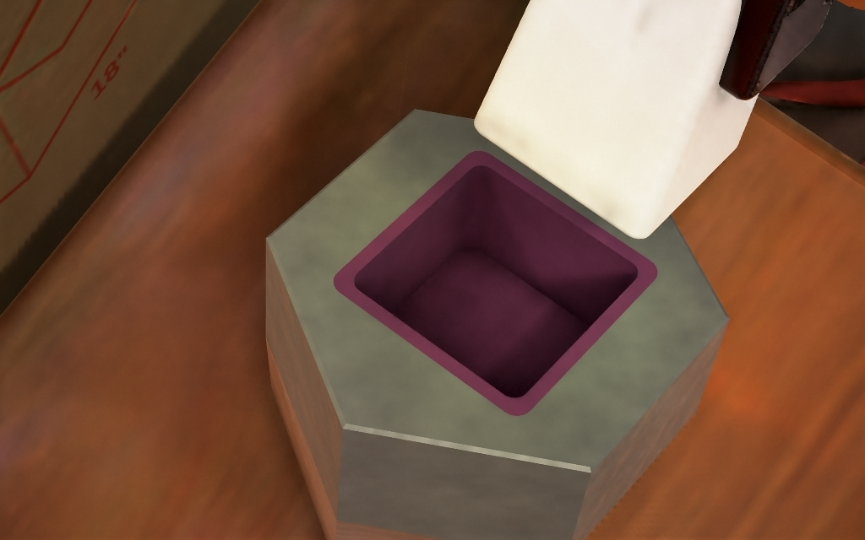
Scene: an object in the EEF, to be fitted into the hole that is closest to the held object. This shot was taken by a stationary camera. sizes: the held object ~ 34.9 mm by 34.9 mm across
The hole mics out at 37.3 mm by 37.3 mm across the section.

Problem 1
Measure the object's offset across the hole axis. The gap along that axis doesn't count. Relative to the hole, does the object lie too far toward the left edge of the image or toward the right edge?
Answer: It lies too far toward the right edge.
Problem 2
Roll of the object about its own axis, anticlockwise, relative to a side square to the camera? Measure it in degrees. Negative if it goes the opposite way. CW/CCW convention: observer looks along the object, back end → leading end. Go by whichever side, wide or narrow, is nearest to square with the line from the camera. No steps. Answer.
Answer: -16
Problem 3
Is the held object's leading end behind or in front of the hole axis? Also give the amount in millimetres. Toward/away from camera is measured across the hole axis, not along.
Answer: Behind, 13.6 mm
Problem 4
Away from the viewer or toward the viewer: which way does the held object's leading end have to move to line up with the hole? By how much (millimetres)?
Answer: Toward, 13.6 mm
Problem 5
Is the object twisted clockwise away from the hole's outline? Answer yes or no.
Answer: No
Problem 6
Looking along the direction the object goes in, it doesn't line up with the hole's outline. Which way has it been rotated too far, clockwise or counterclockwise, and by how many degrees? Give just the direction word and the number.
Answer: counterclockwise 2
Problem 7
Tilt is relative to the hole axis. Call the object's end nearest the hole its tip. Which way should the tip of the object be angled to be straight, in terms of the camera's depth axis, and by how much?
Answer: Away from the camera, 7°
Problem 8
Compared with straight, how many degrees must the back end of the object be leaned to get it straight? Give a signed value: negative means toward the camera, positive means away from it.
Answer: -7°
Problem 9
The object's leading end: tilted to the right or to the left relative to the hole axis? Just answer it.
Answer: Left
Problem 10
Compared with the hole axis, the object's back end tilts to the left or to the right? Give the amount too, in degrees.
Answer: Right, 8°
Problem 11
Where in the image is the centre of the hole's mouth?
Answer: (497, 276)
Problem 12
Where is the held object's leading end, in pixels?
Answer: (606, 138)
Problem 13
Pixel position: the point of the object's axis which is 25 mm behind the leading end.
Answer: (654, 26)
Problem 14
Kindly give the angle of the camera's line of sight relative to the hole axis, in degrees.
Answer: 37°
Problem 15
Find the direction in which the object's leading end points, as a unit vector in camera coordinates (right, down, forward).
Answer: [-0.24, 0.65, 0.72]
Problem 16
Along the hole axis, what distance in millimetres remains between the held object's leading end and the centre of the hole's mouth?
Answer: 26.0 mm
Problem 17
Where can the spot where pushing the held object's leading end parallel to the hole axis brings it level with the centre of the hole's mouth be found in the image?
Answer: (584, 232)
